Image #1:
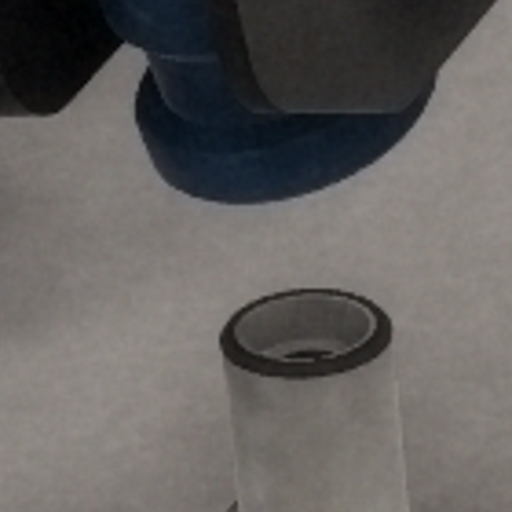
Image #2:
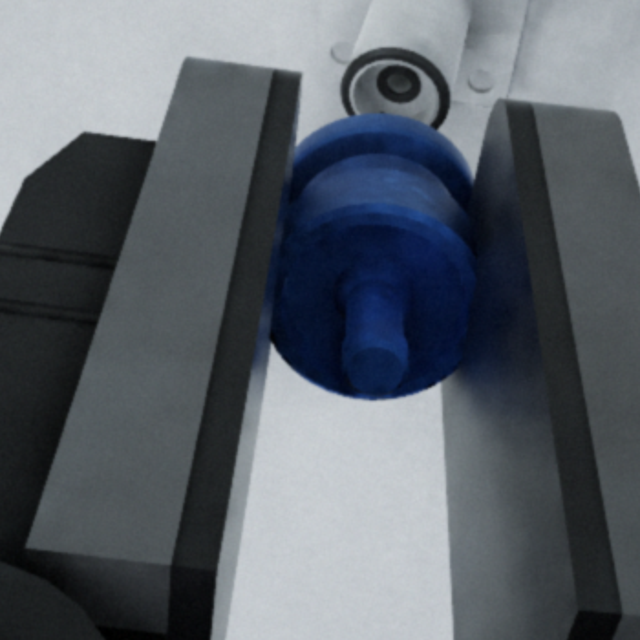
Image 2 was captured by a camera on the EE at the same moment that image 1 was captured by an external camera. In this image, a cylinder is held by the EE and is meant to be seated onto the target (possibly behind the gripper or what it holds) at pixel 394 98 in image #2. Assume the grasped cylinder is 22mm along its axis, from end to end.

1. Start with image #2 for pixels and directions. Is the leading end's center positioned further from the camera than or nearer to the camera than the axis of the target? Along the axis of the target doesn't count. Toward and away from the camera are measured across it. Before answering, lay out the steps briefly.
Image #2: leading end at x=374, y=204, target at x=394, y=98
Image #1: leading end at x=296, y=116, target at x=304, y=327
Let g be the gap along the axis, d the offset away from image #2's camera, and s the offset to the right in image #2
s ≈ 0.8 mm
In image #2 it looks 7.5 mm out along the axis: 0.54 g + 0.84 d - 0.01 s = 7.5
In image #1 it looks 10.1 mm out along the axis: 0.88 g + 0.4 d + 0.25 s = 10.1
Solving: g = 10.2 mm, d = 2.4 mm
Answer: further
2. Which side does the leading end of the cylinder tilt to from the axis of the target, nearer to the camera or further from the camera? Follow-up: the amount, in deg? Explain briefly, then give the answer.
If it were straight, the cylinder would be seen about 38° from end-on
It's seen about 24° from end-on
Its back end leans 38 - 24 = 14° nearer to the camera, so its leading end points further from the camera
Answer: further, 14 degrees
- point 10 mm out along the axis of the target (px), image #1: x=287, y=143
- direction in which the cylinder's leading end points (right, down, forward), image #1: [0.32, 0.75, 0.58]
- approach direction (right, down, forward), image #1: [0.09, 0.88, 0.47]
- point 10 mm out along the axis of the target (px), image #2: x=371, y=173
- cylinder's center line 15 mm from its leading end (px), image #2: x=375, y=307
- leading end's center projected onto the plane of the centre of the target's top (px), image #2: x=397, y=126
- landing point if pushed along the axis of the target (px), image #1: x=313, y=302
